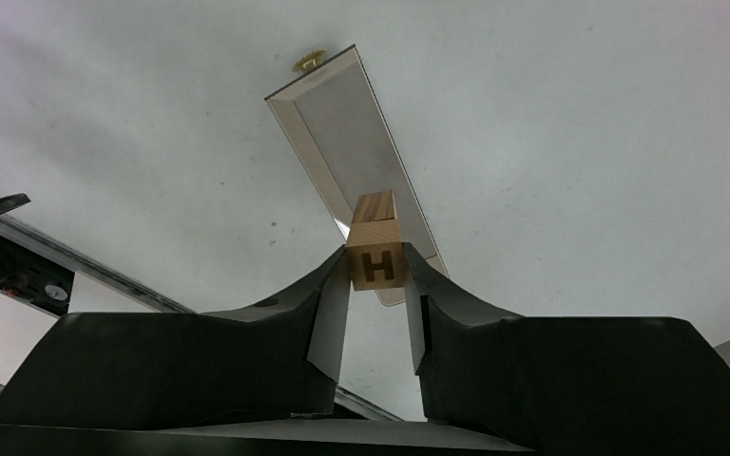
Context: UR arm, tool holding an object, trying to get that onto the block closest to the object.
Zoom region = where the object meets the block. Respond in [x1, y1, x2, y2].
[330, 190, 430, 290]
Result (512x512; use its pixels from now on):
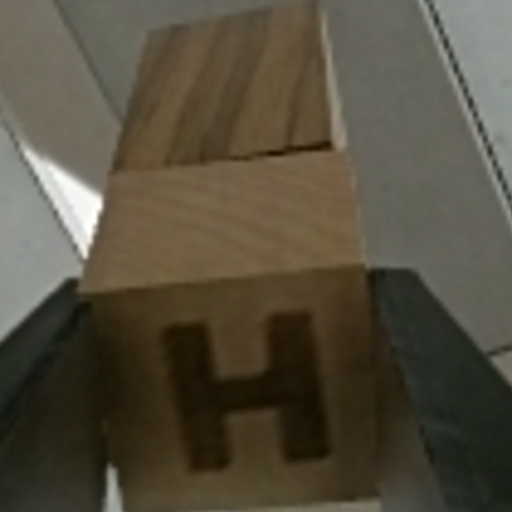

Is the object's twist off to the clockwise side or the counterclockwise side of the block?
clockwise

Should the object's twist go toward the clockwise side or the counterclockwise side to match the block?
counterclockwise

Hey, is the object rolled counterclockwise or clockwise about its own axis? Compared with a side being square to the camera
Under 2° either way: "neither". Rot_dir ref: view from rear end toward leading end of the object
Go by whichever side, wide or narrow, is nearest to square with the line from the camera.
counterclockwise

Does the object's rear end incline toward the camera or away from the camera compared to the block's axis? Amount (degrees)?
toward, 1°

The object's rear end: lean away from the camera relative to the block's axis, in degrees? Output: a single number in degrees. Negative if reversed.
-1

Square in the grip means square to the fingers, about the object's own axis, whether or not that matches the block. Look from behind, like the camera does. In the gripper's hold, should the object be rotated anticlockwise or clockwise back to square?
It should be rotated clockwise by 6 degrees.

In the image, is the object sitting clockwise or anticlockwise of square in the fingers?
anticlockwise

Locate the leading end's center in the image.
(243, 266)

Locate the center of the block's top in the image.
(241, 261)

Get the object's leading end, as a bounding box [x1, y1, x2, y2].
[107, 145, 371, 375]

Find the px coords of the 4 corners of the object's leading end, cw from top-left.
(107, 173), (349, 145), (371, 354), (146, 375)

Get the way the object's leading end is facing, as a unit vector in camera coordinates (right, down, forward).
[0.06, -0.43, 0.90]

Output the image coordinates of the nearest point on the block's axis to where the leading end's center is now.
(240, 277)

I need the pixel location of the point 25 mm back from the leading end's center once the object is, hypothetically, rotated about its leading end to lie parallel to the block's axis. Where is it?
(237, 379)

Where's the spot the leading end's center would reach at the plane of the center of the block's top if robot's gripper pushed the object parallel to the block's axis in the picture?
(244, 250)
